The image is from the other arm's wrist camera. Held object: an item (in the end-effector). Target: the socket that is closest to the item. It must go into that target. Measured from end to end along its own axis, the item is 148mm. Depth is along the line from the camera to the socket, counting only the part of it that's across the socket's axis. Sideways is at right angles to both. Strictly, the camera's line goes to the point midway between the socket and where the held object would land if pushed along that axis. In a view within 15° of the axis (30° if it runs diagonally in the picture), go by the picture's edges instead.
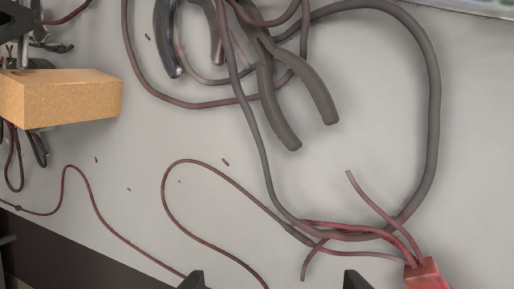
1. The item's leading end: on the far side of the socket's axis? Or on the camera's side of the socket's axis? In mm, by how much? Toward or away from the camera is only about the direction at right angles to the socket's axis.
Hard to tell from this view: probably between 4.0 mm to the camera's side and 10.0 mm to the far side. I'd look again from closer, or from another side.

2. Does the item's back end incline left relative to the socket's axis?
No

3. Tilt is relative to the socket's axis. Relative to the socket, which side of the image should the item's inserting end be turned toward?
Right

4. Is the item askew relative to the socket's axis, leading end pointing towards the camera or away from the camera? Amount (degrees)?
1.6° towards

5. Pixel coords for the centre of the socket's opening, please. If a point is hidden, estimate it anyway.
(19, 73)

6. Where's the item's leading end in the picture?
(21, 70)

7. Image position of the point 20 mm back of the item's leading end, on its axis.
(23, 44)

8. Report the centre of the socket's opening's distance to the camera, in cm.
33.2 cm

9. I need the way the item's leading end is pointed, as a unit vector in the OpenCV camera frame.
[-0.24, 0.93, 0.29]

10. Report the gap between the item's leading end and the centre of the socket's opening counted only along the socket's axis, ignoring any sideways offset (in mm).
2.3

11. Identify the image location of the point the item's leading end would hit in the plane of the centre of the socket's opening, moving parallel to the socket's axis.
(21, 73)
